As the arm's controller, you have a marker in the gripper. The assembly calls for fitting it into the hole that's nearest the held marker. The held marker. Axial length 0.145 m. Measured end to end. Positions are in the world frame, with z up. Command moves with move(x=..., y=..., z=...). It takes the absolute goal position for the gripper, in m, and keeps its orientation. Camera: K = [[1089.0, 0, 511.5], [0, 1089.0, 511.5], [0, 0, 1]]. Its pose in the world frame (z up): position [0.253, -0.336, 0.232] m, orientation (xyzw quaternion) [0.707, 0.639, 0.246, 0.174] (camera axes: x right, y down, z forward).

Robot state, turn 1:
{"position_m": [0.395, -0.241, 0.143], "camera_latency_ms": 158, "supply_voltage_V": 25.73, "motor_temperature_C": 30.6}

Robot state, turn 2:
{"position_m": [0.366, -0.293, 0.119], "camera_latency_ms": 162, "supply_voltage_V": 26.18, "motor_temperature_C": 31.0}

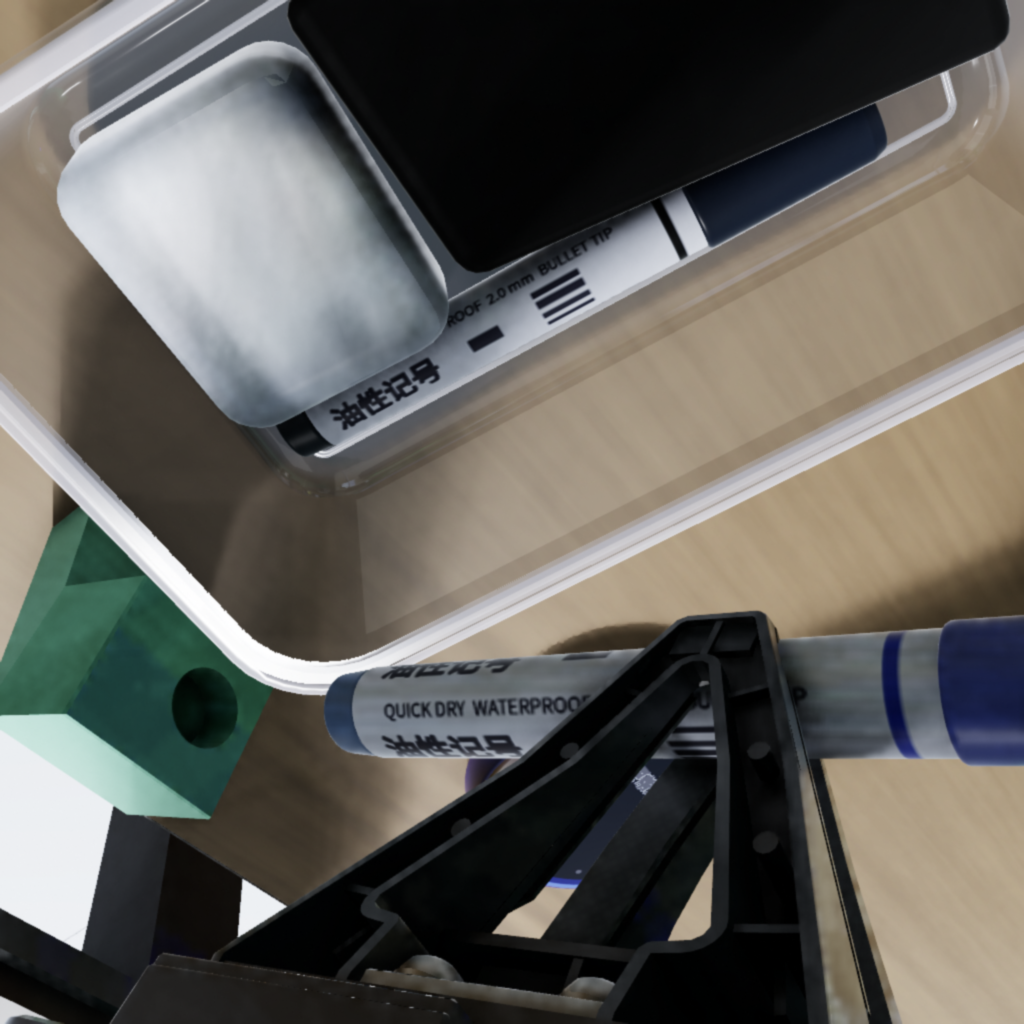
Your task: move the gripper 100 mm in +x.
move(x=0.466, y=-0.293, z=0.119)

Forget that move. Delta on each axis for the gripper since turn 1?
[-0.029, -0.052, -0.024]

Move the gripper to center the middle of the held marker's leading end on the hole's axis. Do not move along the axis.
move(x=0.367, y=-0.291, z=0.116)
